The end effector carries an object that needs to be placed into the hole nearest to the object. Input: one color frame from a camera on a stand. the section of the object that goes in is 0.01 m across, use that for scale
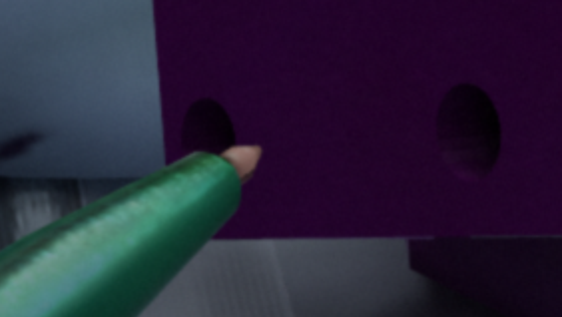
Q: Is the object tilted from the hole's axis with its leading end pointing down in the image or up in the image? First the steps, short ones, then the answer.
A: Leading end at (257, 149)
30 mm back along its center line: (98, 269)
If it were straight, that would be at (30, 174)
The difference has a component of 101.2 px down in the image
At about 9.58 px/mm, that's 101.2 / 9.58 = 10.6 mm
Its back end leans asin(10.6 / 30) = 21° that way, so its leading end points up in the image
So: Up

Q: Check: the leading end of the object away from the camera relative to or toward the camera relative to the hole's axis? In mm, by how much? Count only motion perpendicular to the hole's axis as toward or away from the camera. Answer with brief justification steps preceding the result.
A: Leading end at (257, 149), hole at (468, 132)
Gap along the axis ≈ 32.9 mm
Pushed straight in, it lands at (483, 125)
Its miss has a component of 15.8 px toward the camera
Scale that way ≈ 5.57 px/mm
Offset = 15.8 / 5.57 = 2.8 mm
So: Toward, 2.8 mm

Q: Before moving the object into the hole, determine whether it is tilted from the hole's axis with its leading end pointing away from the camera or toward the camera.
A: Away

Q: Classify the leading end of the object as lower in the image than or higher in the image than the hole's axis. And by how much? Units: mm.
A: Higher, 0.6 mm
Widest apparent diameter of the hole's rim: 100 px
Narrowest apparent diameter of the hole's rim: 64 px
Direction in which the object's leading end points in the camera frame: [0.50, -0.38, 0.78]
